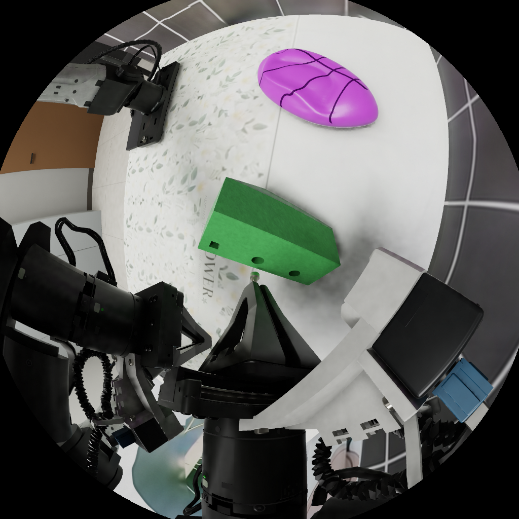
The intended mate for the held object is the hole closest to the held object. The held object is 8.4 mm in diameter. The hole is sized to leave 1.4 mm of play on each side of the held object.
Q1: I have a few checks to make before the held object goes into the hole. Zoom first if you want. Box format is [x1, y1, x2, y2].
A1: [200, 230, 300, 330]
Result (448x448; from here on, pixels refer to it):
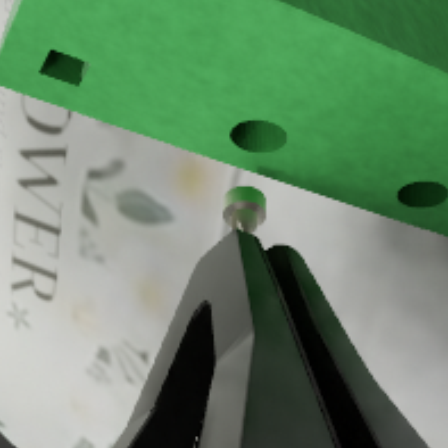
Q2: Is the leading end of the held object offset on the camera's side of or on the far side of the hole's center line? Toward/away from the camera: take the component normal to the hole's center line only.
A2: far side
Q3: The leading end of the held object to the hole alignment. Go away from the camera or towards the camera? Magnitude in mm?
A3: 9.4 mm towards
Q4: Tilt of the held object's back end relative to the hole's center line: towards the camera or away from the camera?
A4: towards
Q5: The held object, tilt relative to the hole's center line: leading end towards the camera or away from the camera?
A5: away
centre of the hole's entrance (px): x=258, y=136
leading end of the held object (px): x=244, y=200
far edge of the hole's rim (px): x=257, y=152
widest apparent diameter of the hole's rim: 57 px
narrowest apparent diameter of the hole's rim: 32 px
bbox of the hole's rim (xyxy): [230, 120, 287, 152]
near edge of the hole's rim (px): x=260, y=120
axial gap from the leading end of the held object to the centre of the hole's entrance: 8.9 mm
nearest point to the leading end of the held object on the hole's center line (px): x=255, y=176
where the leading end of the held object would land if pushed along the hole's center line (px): x=247, y=162
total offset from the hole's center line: 9.5 mm
